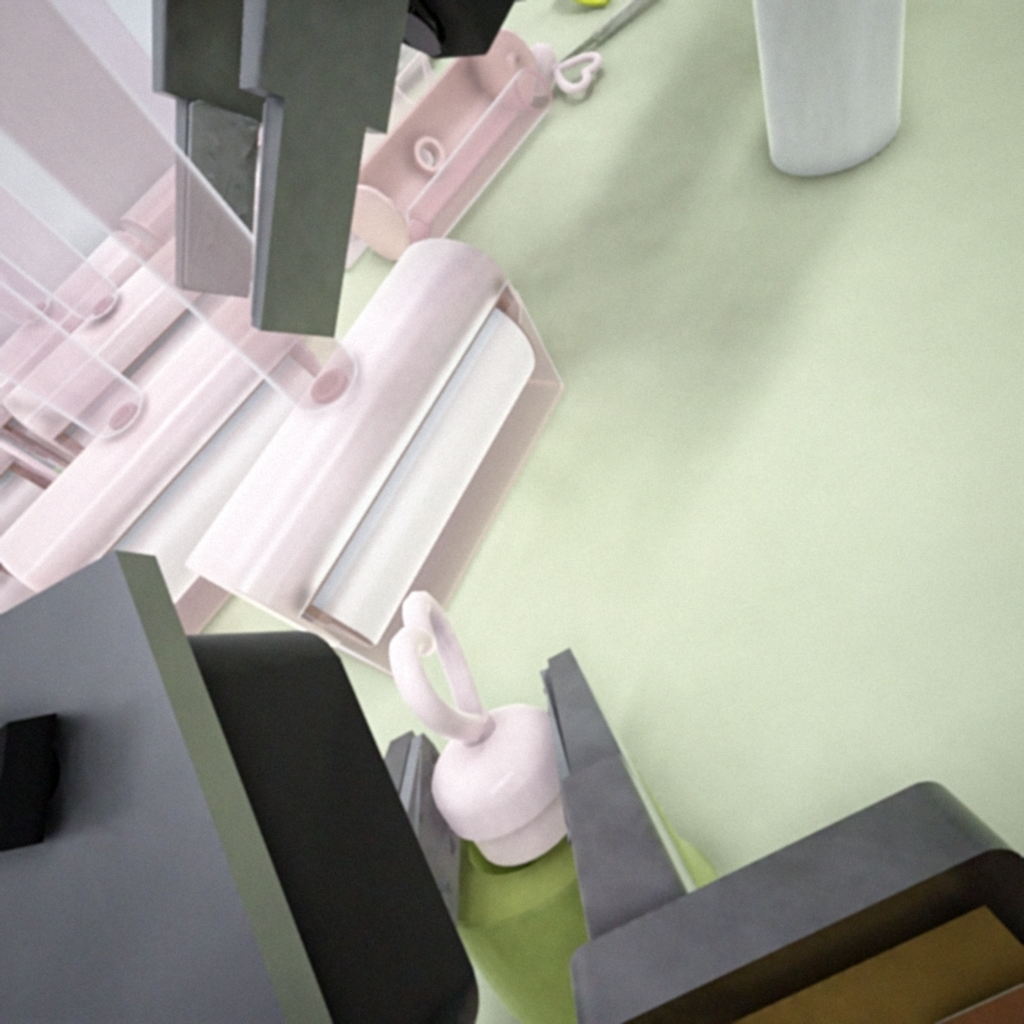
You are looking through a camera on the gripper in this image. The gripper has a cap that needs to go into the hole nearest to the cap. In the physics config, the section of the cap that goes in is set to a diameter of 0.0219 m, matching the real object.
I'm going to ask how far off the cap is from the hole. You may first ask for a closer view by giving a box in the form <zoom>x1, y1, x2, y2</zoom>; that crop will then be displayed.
<zoom>150, 524, 650, 1024</zoom>
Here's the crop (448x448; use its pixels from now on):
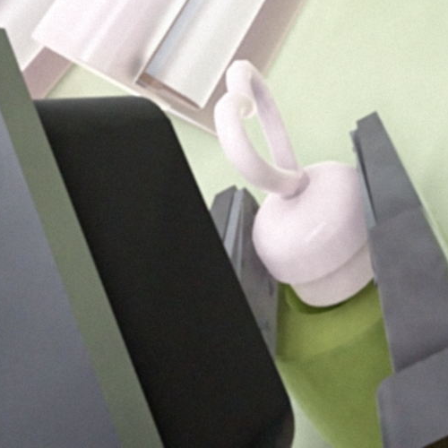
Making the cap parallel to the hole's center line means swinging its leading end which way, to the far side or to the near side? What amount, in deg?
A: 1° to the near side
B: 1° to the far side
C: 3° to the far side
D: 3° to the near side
D
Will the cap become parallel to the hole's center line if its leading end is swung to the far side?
No
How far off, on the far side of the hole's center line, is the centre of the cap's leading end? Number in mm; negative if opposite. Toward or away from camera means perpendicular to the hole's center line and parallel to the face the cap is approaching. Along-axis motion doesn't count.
-4.5
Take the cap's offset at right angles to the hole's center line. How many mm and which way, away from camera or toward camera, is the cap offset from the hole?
4.5 mm toward the camera.
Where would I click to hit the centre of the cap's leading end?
(340,260)
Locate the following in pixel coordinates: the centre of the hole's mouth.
(338,261)
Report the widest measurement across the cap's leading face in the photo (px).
108 px
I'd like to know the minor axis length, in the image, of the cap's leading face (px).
64 px
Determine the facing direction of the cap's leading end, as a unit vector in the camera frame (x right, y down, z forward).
[0.48, 0.85, 0.22]
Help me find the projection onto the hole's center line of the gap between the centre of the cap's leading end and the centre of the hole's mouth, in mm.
2.6 mm
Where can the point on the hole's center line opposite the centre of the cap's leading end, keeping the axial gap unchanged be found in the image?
(331,250)
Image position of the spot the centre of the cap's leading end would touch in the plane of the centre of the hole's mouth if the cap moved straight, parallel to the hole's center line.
(348,271)
